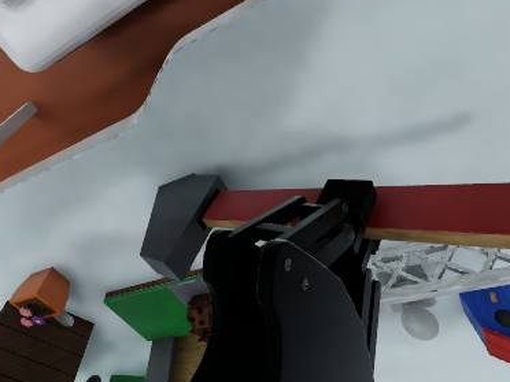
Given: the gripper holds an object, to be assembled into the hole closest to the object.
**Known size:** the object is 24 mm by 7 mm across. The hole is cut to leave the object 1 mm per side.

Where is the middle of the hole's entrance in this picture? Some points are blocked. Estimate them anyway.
[210, 208]
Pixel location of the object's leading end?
[213, 208]
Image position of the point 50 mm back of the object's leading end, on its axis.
[294, 209]
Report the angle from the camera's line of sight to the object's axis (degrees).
50.5°
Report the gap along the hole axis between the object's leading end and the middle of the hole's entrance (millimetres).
2 mm
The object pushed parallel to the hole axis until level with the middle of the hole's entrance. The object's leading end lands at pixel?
[210, 208]
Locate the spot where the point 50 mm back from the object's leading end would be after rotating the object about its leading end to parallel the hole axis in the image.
[293, 215]
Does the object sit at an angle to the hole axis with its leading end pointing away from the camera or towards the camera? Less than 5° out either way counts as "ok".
ok
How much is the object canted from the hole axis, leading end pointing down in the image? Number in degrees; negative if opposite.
3.2
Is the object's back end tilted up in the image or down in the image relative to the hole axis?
up
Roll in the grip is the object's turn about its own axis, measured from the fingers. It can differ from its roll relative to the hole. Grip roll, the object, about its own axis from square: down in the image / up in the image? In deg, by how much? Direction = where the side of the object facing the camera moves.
up, 0.7°
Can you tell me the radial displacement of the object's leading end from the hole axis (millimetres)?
0 mm
